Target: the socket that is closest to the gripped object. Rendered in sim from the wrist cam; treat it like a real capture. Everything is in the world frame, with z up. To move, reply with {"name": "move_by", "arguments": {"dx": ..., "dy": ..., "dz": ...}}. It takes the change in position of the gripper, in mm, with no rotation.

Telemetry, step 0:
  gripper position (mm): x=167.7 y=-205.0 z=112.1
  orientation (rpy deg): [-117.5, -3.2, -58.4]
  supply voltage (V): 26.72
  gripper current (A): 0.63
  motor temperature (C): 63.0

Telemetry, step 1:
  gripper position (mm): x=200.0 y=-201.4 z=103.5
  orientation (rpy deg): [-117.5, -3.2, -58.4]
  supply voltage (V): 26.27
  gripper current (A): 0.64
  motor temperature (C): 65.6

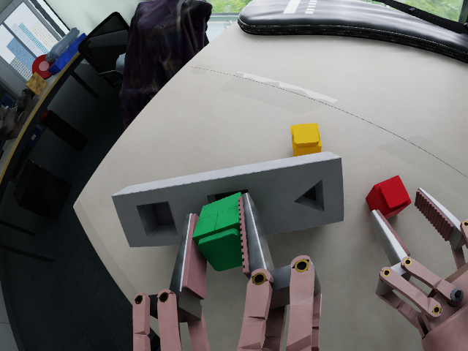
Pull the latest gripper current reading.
0.64 A
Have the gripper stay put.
{"name": "move_by", "arguments": {"dx": 0.0, "dy": 0.0, "dz": 0.0}}
